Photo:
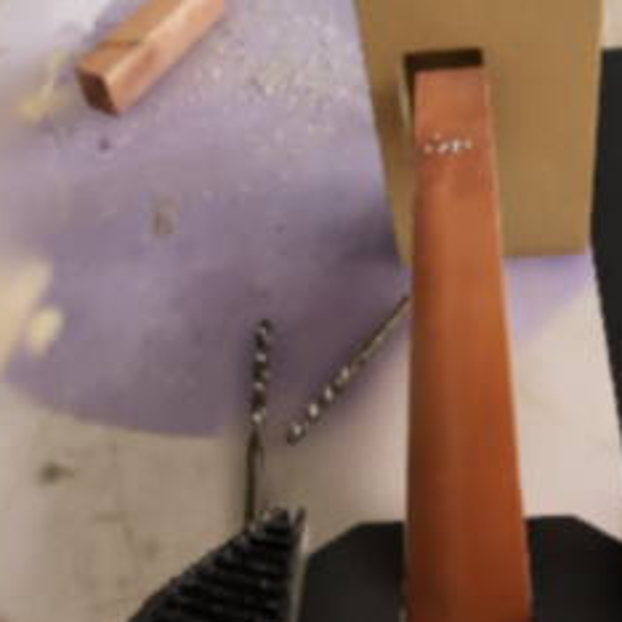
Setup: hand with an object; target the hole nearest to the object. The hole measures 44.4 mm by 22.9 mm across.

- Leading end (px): [456, 132]
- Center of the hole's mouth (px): [444, 113]
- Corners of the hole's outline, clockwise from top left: [393, 53], [482, 47], [489, 166], [410, 171]
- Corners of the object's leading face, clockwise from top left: [414, 72], [486, 66], [494, 186], [429, 191]
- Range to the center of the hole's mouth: 26.0 cm
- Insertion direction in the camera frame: [-0.02, -0.74, 0.67]
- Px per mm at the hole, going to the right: 3.7
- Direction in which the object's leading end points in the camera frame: [0.00, -0.64, 0.77]
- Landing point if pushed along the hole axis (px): [455, 118]
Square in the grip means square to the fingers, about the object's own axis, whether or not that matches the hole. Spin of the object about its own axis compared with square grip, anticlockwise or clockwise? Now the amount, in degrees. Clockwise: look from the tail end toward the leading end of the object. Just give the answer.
2 deg anticlockwise
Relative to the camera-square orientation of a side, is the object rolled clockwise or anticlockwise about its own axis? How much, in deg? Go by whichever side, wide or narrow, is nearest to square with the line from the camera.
3 deg anticlockwise
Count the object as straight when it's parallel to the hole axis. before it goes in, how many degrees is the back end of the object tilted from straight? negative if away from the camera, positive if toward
+8°
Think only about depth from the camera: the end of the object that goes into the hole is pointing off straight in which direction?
Away from the camera
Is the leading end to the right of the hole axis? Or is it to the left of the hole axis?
Right
